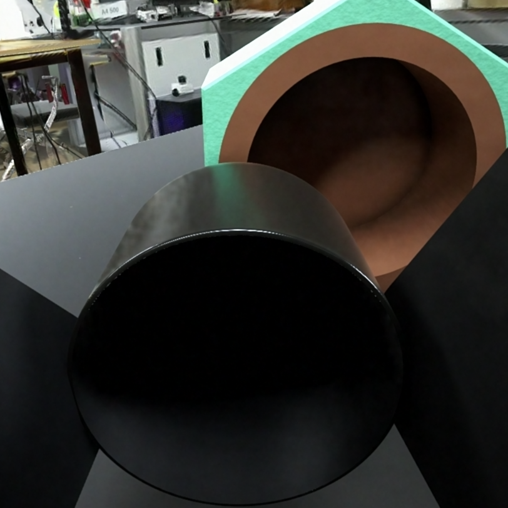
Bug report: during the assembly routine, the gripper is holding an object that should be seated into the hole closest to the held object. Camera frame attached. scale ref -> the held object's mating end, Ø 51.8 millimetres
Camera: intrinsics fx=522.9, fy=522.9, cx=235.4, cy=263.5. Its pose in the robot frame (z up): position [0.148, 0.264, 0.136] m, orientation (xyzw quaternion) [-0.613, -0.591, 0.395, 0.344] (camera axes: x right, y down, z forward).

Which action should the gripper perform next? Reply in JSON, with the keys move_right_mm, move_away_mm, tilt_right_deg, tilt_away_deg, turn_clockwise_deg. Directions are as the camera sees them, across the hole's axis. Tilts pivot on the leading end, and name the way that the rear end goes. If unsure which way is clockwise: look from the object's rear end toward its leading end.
{"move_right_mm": 32.2, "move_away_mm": -8.5, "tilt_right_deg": -1, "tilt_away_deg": 2, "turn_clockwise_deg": 0}

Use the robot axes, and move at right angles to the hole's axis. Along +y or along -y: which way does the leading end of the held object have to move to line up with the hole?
+y

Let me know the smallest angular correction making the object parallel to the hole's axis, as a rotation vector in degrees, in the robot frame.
[0, 2, 0]

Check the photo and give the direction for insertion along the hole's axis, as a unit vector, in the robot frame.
[-1.00, 0.00, 0.00]

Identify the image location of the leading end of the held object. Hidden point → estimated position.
(238, 248)

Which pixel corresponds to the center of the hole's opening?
(359, 179)

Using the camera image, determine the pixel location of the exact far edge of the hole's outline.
(378, 275)

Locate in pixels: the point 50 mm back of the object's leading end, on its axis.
(237, 373)

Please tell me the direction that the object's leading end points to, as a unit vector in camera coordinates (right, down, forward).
[0.01, -0.43, 0.90]

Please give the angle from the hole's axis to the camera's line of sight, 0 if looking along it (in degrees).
21.5°

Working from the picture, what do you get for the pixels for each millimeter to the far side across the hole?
4.0

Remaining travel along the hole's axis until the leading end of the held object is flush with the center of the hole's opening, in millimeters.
2.6 mm

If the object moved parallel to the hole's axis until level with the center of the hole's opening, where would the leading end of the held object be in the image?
(238, 244)

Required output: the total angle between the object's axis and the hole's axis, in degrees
1.8°
